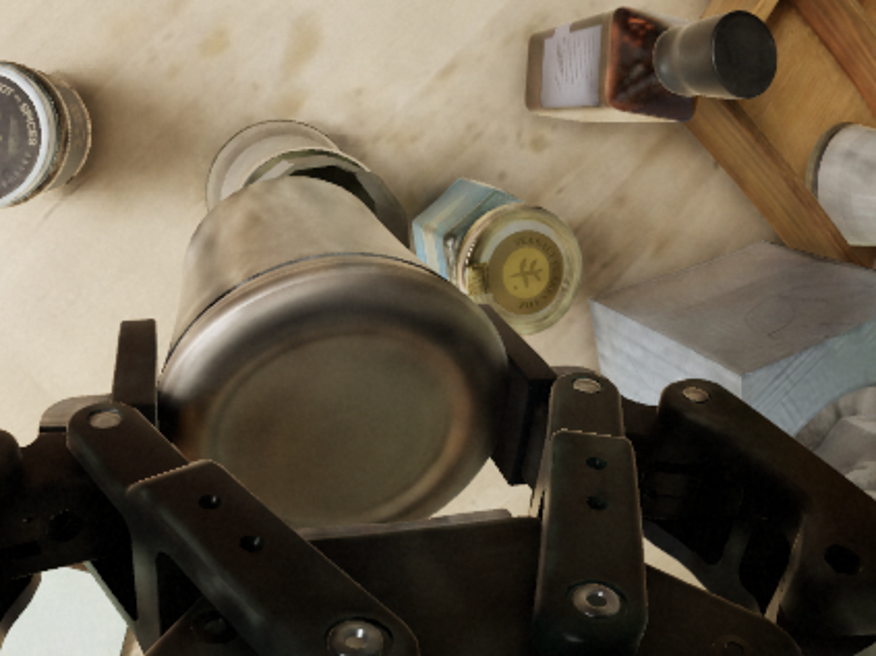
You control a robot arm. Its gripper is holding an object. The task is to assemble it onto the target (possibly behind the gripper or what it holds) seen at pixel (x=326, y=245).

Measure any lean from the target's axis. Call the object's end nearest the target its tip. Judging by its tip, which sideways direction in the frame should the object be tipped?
Right
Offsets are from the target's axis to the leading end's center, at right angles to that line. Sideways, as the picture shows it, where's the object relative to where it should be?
Too far left
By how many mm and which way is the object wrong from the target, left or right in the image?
11 mm left
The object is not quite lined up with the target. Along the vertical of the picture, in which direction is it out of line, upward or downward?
Downward
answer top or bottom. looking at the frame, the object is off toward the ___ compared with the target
bottom
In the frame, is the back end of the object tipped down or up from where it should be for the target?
down
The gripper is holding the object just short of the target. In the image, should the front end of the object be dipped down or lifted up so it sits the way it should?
down
